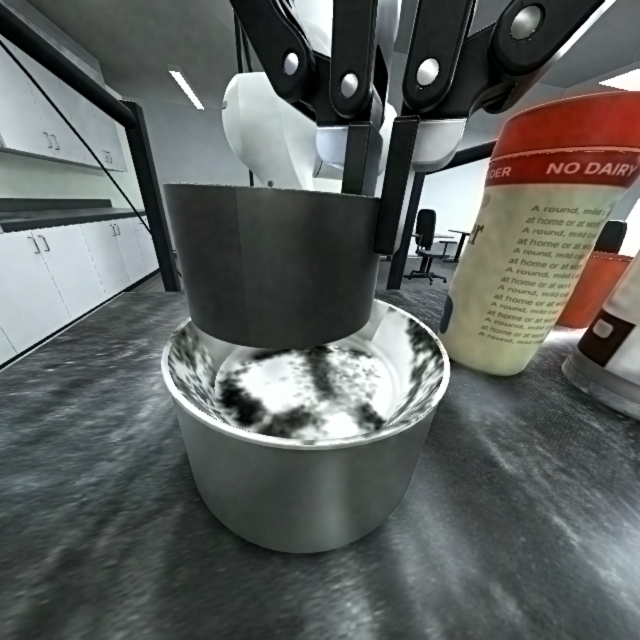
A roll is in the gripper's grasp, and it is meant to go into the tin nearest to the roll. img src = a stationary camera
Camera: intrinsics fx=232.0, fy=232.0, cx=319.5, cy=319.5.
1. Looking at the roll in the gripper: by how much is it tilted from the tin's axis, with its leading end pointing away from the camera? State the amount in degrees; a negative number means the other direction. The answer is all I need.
0

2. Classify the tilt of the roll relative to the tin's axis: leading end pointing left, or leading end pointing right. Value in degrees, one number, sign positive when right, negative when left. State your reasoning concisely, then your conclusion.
Leading end at (285, 301)
30 mm back along its center line: (284, 240)
If it were straight, that would be at (284, 240)
The difference has a component of 0.6 px left
At about 2.22 px/mm, that's 0.6 / 2.22 = 0.3 mm
Its tail end leans asin(0.3 / 30) = 1° that way, so its leading end points right
Answer: +1

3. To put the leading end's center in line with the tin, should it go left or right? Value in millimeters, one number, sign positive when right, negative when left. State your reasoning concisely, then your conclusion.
Leading end at (285, 301), tin at (310, 328)
Gap along the axis ≈ 6.4 mm
Pushed straight in, it lands at (285, 313)
Its miss has a component of 25.5 px left
Scale that way ≈ 2.02 px/mm
Offset = 25.5 / 2.02 = 12.6 mm
Answer: +12.6

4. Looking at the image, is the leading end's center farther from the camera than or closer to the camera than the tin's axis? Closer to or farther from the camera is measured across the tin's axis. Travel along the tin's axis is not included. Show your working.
Leading end at (285, 301), tin at (310, 328)
Gap along the axis ≈ 6.4 mm
Pushed straight in, it lands at (285, 313)
Its miss has a component of 15.1 px farther from the camera
Scale that way ≈ 0.91 px/mm
Offset = 15.1 / 0.91 = 16.6 mm
Answer: farther
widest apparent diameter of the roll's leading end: 181 px
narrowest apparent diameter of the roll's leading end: 72 px
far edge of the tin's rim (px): (306, 288)
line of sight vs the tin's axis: 61°
